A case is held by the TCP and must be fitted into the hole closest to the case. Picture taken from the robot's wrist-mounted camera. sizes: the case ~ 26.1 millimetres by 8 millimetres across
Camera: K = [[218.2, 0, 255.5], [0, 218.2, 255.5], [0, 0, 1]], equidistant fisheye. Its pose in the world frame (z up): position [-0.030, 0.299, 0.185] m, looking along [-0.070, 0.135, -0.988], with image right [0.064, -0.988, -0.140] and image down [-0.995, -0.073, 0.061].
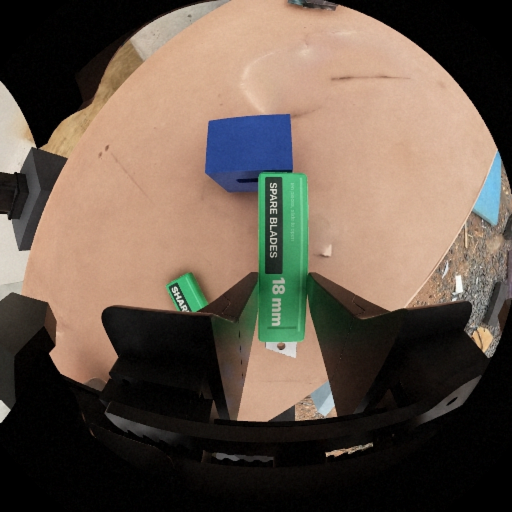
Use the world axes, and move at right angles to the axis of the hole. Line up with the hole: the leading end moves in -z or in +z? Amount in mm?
-z, 15 mm
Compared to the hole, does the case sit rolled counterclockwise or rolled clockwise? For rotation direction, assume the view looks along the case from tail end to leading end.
clockwise
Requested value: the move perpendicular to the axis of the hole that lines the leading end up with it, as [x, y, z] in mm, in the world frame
[-0.9, 15.3, -15.2]
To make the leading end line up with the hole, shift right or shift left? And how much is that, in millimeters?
left, 14 mm
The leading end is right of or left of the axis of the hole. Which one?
right
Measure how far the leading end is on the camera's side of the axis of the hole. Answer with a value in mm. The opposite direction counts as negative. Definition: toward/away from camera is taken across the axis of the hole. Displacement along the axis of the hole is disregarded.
16
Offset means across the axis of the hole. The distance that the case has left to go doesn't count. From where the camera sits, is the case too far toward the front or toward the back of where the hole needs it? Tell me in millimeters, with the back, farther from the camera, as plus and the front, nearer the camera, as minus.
-16 mm
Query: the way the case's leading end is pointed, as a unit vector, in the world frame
[1.00, 0.06, -0.01]
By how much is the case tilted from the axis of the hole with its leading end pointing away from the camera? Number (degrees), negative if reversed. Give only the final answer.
0
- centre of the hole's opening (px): (258, 180)
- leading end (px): (282, 173)
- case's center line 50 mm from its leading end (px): (283, 266)
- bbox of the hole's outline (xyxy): [235, 177, 280, 182]
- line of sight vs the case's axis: 72°
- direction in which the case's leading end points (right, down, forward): [0.00, -1.00, -0.05]
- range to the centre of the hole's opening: 13.7 cm
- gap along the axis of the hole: 1 mm
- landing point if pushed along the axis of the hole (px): (282, 171)
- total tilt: 0°
